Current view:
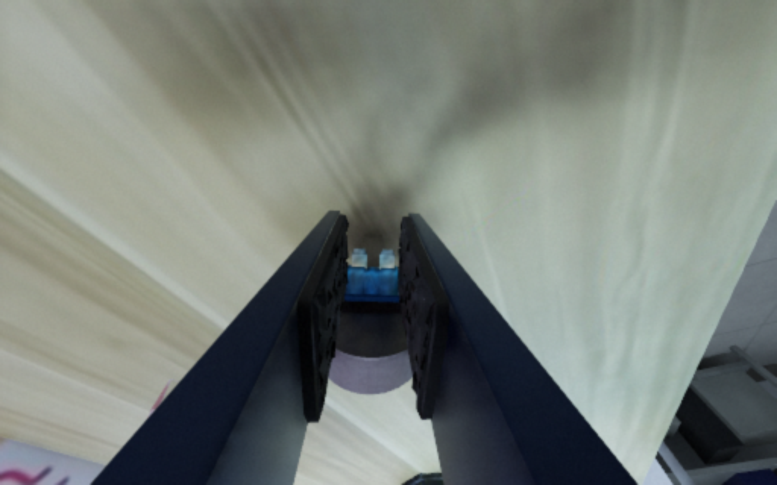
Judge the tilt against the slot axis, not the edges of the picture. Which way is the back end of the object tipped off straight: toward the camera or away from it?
The back end is tipped away from the camera.
